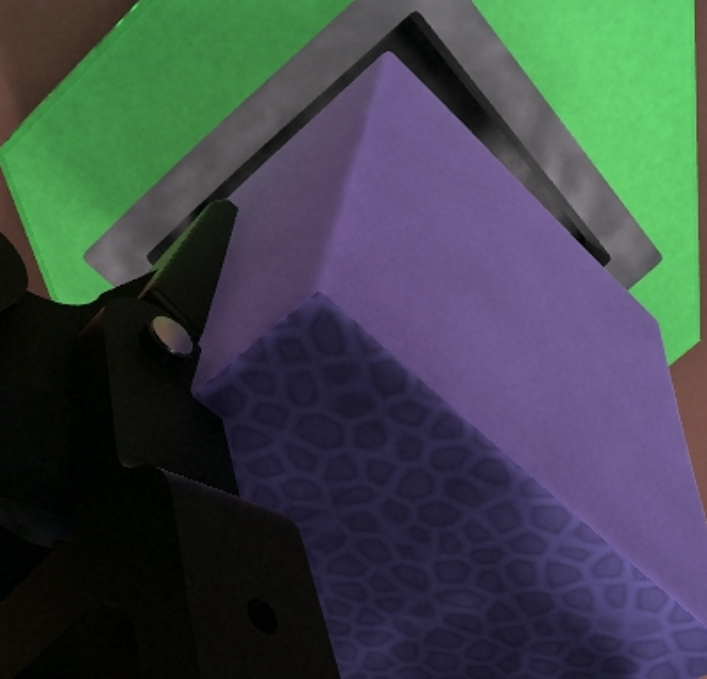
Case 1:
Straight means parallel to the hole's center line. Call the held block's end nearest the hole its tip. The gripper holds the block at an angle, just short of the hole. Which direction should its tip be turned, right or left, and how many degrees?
Left, 17 degrees
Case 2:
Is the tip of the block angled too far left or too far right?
Too far right
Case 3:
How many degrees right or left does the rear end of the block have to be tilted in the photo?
17° right.
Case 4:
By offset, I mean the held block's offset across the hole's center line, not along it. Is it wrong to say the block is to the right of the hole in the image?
Yes
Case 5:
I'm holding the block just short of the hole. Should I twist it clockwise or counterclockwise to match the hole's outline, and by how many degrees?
Clockwise, 6 degrees.
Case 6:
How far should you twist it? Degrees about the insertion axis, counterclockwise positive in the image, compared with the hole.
-6
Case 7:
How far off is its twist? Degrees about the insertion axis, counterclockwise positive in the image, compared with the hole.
+6
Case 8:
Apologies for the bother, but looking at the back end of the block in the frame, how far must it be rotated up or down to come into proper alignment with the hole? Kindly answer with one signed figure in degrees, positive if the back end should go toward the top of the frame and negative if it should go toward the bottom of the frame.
+12°
